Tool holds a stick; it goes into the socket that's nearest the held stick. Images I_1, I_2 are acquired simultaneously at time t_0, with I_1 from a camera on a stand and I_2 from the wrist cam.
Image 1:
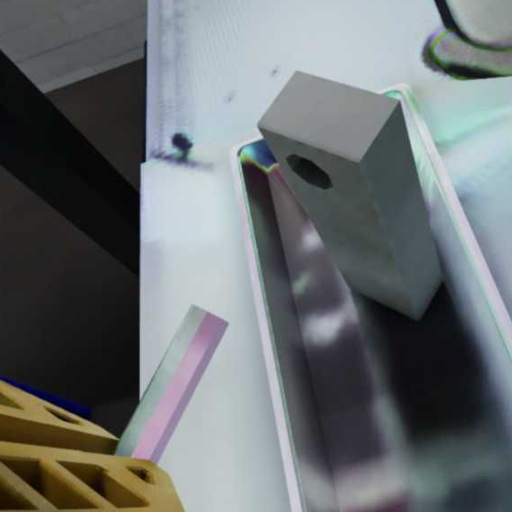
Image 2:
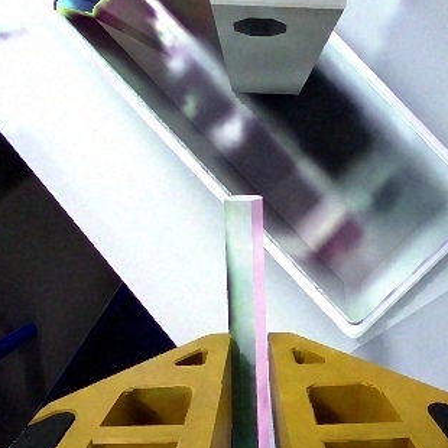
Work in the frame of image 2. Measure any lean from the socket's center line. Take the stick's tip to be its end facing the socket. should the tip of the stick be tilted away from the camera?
yes

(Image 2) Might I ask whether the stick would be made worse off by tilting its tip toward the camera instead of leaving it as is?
Yes

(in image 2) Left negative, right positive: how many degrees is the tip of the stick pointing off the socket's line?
-4°

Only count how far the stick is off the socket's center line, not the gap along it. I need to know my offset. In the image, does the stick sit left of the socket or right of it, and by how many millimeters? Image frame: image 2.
Left of it, 1.9 mm

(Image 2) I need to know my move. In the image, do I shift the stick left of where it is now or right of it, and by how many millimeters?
Right of it, 1.9 mm

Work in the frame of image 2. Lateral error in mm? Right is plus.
-1.9 mm

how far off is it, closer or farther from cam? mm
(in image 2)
farther, 2.3 mm

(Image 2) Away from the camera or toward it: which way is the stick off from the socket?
away

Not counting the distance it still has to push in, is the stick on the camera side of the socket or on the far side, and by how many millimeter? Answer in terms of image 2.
On the far side, 2.3 mm.
